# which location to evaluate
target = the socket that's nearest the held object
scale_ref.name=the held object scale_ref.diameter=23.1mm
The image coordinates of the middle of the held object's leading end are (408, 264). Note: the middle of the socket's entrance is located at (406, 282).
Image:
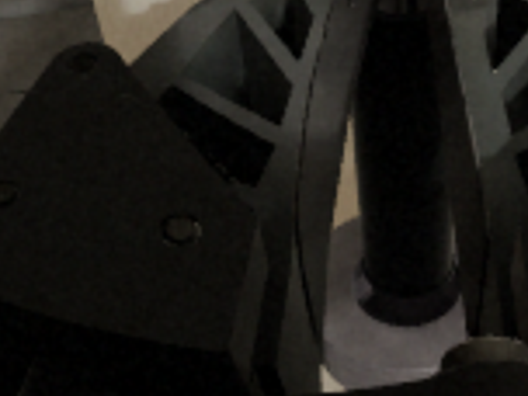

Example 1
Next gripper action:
Tilt the held object's back end 5 deg closer to the camera, pivoting on its leading end. Then slide it straight in.
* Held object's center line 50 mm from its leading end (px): (404, 120)
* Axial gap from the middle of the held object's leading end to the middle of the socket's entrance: 8.0 mm
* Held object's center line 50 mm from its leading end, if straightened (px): (402, 135)
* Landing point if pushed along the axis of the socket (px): (409, 279)
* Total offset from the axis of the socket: 1.0 mm
